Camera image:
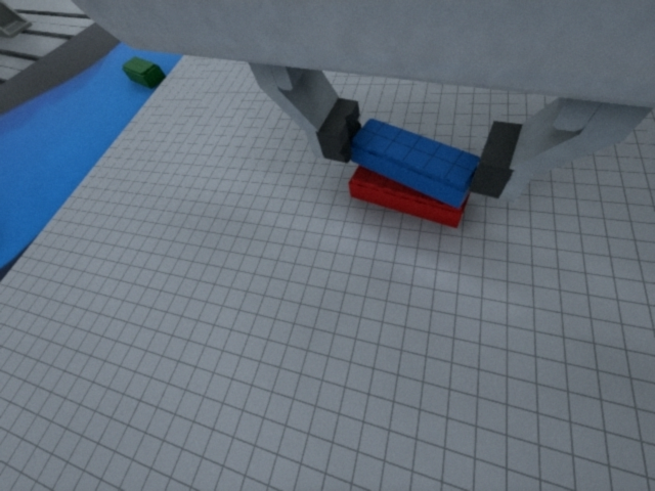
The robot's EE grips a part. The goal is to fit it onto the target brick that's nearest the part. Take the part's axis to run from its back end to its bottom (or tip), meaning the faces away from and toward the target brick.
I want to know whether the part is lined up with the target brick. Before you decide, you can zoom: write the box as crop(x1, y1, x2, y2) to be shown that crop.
crop(350, 100, 540, 290)
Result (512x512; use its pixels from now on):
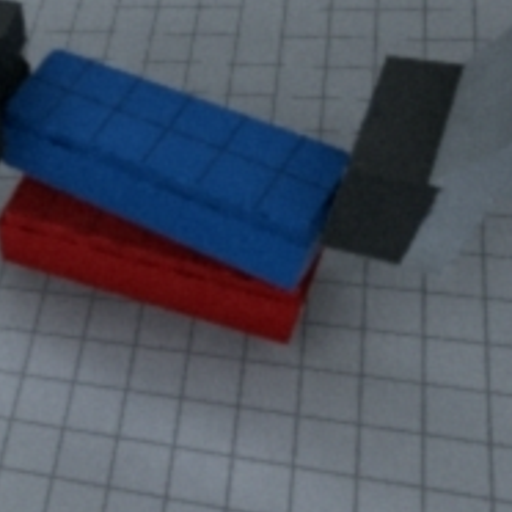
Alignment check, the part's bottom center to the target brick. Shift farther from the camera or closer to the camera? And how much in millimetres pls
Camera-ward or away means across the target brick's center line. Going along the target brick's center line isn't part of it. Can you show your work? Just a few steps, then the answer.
Bottom at (163, 183), target brick at (155, 215)
Gap along the axis ≈ 3.9 mm
Pushed straight on, it lands at (161, 201)
Its miss has a component of 14.0 px farther from the camera
Scale that way ≈ 5.09 px/mm
Offset = 14.0 / 5.09 = 2.8 mm
Answer: 2.8 mm closer
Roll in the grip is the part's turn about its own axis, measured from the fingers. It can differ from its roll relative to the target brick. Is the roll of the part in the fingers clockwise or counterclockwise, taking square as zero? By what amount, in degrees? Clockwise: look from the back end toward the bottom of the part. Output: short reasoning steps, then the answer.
Across its bottom, its midline runs from (30, 128) to (320, 248)
Square in the fingers, that would run from (16, 150) to (333, 222)
So it's rolled about 12° clockwise
Answer: 12° clockwise
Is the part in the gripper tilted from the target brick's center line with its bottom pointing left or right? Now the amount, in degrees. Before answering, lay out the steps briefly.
Bottom at (163, 183)
10 mm back along its center line: (166, 136)
If it were straight, that would be at (168, 132)
The difference has a component of 1.1 px left
At about 7.54 px/mm, that's 1.1 / 7.54 = 0.1 mm
Its back end leans asin(0.1 / 10) = 1° that way, so its bottom points right
Answer: 1° right
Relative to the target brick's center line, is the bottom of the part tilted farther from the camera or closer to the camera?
farther
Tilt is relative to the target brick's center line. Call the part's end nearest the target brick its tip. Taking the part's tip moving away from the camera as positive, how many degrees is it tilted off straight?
4°
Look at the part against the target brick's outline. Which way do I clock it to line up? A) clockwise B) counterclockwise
B
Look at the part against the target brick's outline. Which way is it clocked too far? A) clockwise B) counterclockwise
A
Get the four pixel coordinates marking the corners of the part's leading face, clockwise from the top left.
(57, 94), (348, 207), (292, 292), (2, 163)
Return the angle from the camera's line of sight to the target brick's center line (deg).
41
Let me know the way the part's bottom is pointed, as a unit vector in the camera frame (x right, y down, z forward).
[0.21, 0.41, 0.89]
